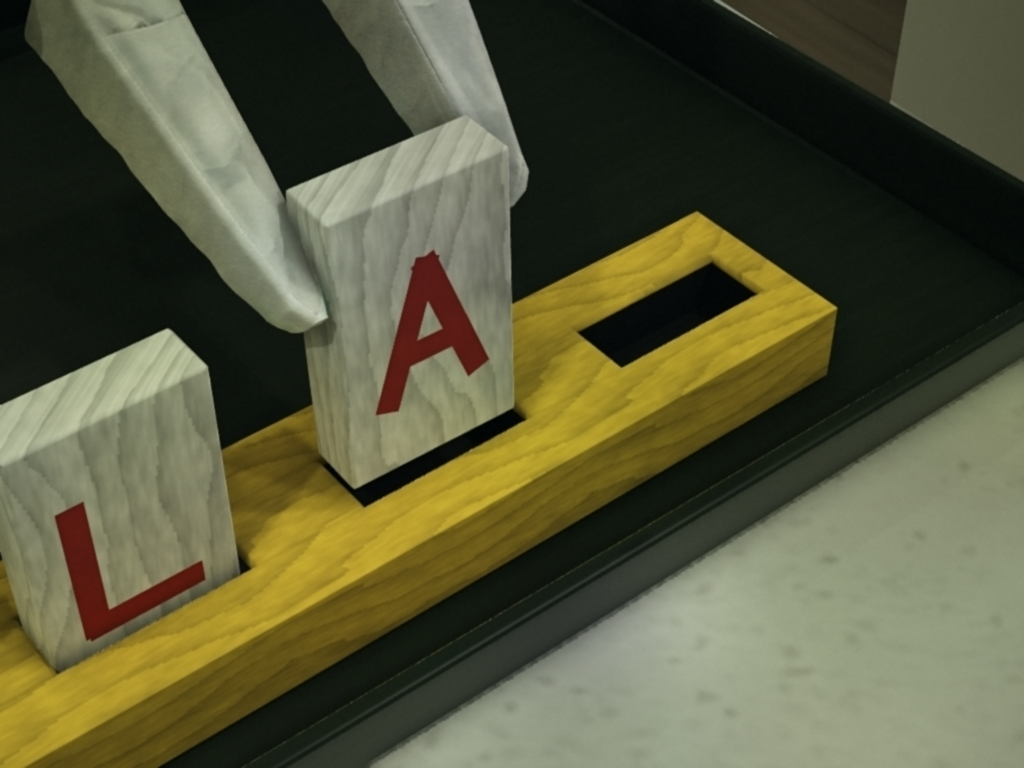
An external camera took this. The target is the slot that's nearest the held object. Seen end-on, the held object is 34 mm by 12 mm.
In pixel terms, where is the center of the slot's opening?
(425, 437)
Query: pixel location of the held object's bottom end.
(418, 430)
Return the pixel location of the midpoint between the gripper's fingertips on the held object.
(406, 265)
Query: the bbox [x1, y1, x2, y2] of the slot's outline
[317, 374, 530, 506]
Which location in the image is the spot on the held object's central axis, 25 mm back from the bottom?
(409, 321)
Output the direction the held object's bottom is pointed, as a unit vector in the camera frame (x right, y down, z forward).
[0.02, 0.74, 0.67]
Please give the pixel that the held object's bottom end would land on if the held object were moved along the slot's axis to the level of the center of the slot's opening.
(418, 448)
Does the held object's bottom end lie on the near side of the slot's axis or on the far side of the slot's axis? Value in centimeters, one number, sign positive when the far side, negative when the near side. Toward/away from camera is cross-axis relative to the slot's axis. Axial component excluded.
-0.27
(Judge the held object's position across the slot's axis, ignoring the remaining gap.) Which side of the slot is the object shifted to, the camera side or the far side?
The camera side, 2.7 mm.
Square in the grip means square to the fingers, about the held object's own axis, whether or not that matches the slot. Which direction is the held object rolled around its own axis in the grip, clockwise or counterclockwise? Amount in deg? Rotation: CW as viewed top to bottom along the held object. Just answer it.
0 degrees
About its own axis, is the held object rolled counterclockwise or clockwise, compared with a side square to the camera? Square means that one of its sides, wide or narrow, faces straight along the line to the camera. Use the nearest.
counterclockwise
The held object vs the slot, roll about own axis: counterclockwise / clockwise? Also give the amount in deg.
2 degrees clockwise
